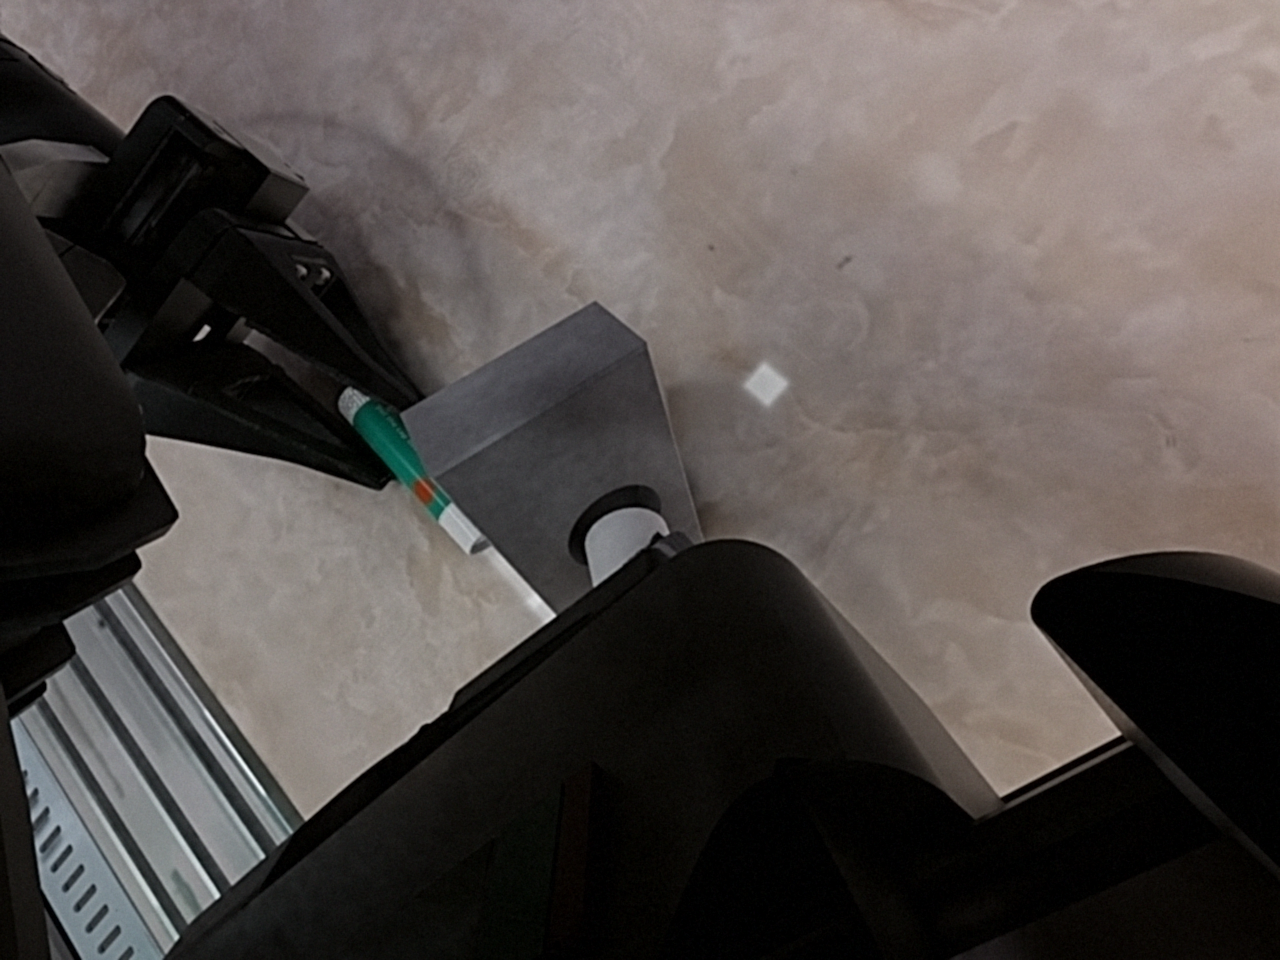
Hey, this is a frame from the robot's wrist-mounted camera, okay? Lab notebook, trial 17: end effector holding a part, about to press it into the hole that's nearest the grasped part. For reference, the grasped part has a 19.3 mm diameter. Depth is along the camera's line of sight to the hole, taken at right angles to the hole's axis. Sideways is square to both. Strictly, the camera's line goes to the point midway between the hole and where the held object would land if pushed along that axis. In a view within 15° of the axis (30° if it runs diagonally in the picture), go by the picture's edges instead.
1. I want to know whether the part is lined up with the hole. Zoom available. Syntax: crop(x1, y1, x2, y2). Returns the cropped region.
crop(490, 430, 680, 620)
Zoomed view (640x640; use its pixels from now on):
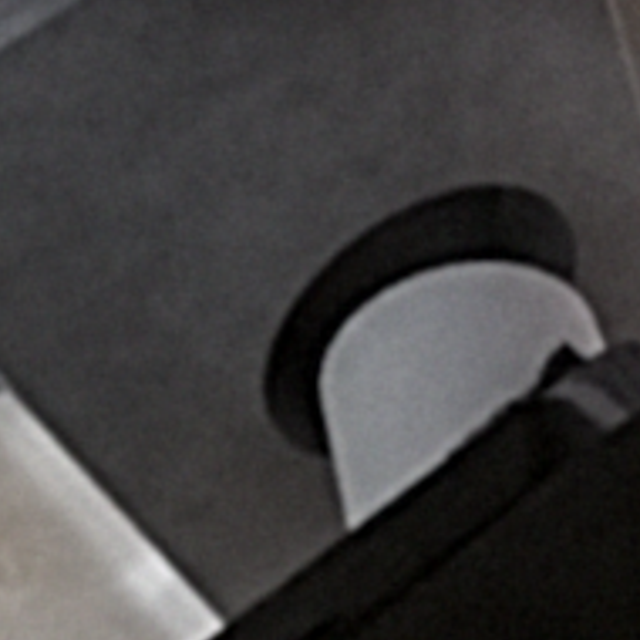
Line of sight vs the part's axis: 46.9 degrees
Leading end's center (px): [461, 369]

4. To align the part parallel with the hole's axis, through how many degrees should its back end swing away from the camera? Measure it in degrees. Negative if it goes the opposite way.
11.0

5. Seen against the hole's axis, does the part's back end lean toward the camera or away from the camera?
Toward
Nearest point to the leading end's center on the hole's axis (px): [459, 370]
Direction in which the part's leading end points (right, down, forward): [-0.22, -0.62, 0.75]

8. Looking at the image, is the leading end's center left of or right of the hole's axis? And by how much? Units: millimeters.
0 mm
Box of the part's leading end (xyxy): [320, 263, 596, 465]
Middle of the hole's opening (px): [426, 327]
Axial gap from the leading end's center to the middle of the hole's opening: 5 mm
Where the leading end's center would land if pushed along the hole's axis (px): [428, 325]
